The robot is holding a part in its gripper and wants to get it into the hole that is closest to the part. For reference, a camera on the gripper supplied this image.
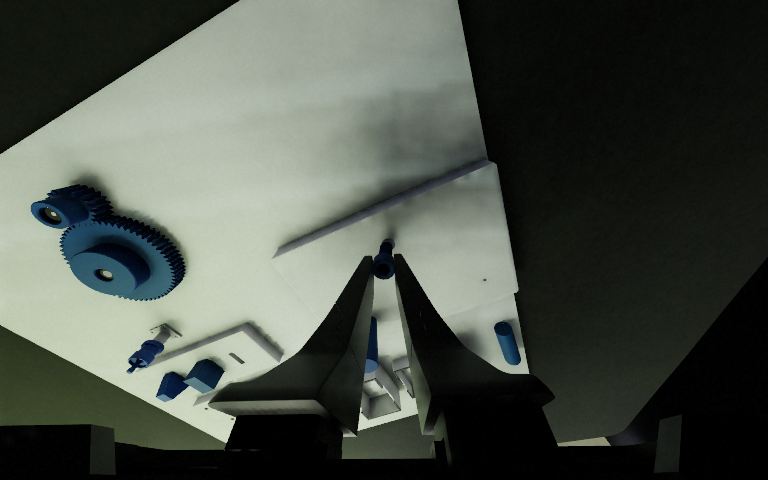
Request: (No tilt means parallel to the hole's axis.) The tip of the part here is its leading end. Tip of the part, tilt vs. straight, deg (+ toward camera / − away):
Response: -7°
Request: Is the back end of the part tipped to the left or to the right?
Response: left
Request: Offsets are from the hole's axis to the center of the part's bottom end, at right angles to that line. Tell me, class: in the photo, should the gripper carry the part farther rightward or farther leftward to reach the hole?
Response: It should carry it farther rightward.
